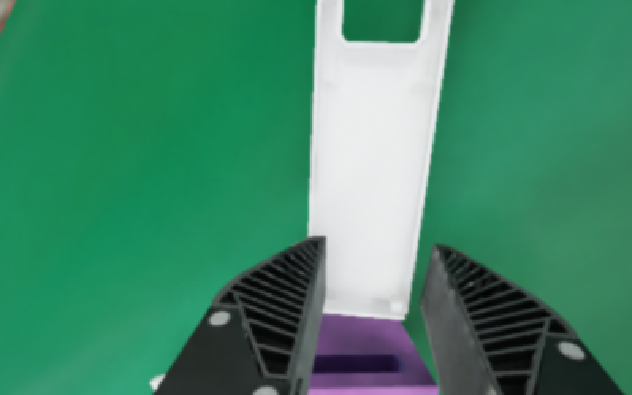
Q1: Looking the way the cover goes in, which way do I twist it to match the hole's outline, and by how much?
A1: Counterclockwise, 10°
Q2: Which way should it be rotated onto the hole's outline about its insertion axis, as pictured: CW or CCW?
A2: CCW
